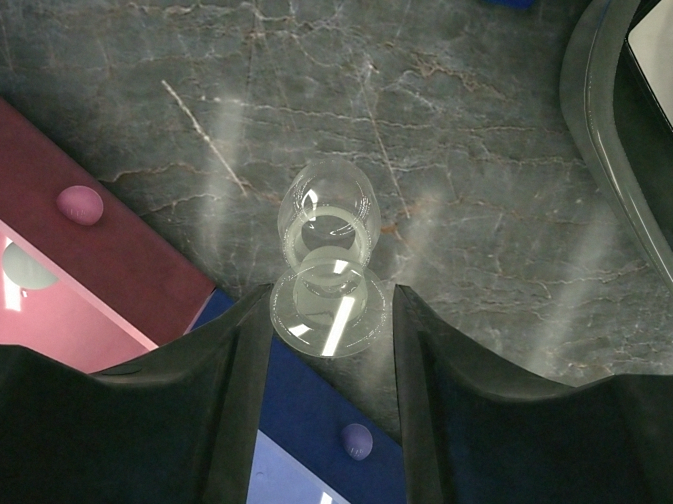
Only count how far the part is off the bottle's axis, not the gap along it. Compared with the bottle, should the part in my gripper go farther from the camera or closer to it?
It should go closer to the camera.
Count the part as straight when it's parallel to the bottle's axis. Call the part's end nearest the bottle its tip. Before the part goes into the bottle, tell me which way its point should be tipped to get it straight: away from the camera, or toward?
Away
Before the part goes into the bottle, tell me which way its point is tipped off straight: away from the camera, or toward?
Toward
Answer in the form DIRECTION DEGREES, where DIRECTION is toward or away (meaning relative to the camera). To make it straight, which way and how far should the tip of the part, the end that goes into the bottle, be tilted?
away 10
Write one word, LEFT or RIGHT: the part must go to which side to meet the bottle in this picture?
LEFT
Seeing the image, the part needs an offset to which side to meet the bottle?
The left
